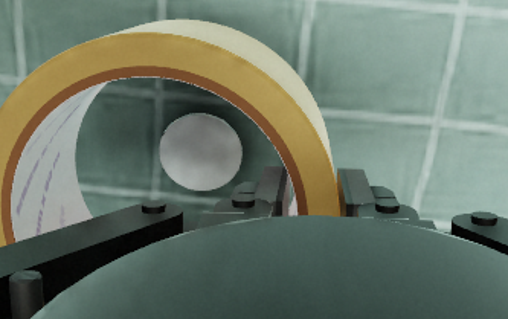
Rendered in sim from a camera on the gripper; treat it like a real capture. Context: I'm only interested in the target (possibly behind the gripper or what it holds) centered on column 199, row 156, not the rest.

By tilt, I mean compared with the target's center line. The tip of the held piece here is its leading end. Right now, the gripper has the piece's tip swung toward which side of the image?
Right
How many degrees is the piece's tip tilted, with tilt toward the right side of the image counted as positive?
4°
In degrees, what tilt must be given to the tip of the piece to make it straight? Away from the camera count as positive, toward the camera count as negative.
-10°
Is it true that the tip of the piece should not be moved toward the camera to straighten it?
No
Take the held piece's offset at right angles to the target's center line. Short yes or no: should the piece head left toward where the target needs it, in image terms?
No
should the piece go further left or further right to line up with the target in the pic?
further right
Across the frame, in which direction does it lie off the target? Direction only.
left
